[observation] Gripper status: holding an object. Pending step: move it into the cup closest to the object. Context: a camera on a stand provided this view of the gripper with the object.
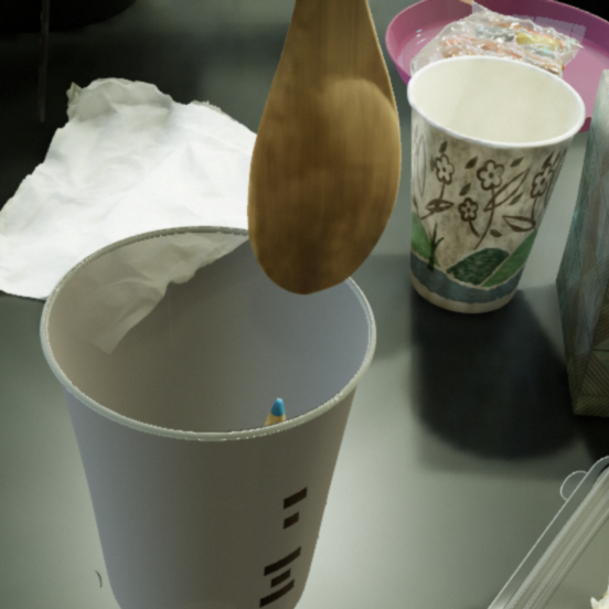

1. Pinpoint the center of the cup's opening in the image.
[210, 319]

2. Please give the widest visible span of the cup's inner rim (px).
321

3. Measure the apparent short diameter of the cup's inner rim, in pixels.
203

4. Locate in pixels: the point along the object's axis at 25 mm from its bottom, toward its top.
[319, 219]

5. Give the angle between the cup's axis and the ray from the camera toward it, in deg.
51

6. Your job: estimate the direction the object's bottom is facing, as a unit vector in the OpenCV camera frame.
[-0.03, 0.70, 0.71]

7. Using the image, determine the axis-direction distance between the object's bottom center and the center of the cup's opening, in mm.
2.9

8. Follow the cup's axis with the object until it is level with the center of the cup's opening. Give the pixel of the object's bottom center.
[318, 294]

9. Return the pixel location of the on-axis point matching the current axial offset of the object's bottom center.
[210, 312]

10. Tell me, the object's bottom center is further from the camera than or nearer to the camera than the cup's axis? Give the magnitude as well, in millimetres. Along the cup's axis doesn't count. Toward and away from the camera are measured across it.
15.1 mm further

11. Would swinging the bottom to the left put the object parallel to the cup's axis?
yes

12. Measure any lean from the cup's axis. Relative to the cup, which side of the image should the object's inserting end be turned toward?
Left

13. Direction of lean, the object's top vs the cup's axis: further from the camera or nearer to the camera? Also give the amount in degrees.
2° nearer

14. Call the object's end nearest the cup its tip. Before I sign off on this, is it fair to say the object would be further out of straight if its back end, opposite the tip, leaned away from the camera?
No
